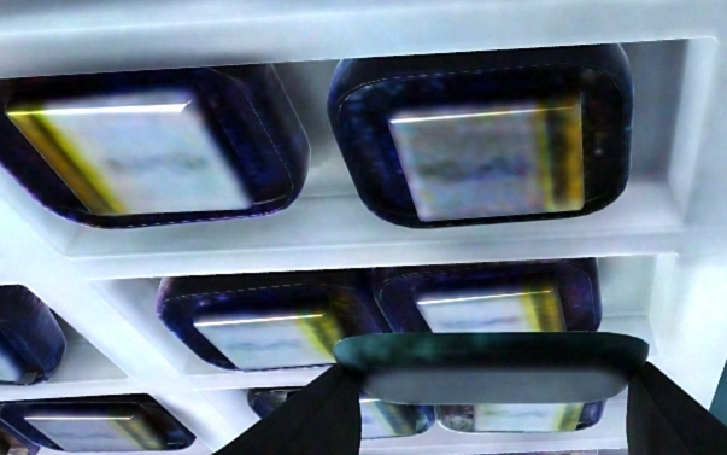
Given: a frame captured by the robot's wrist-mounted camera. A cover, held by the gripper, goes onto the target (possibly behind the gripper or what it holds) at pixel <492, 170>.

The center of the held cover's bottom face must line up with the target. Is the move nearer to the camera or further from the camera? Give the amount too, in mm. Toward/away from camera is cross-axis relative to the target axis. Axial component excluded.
Nearer, 19.2 mm

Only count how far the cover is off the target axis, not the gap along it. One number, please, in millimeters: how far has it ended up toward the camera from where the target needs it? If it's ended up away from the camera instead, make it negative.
-19.2 mm

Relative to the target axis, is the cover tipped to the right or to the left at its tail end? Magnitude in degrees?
Left, 1°

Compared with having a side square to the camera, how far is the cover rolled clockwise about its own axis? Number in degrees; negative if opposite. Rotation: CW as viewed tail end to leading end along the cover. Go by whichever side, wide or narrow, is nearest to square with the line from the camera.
-1

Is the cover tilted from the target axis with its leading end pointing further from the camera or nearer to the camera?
Nearer

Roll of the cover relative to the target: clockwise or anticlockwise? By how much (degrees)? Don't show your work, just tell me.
Clockwise, 5°

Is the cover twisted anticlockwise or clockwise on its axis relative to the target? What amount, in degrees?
Clockwise, 5°
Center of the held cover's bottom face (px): (492, 362)
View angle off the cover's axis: 78°
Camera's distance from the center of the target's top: 11.3 cm
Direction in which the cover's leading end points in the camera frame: [-0.01, -0.88, 0.48]

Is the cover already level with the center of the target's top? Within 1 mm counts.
No
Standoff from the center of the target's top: 23.3 mm
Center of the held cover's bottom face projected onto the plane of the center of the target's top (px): (491, 239)
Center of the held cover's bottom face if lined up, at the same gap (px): (493, 300)
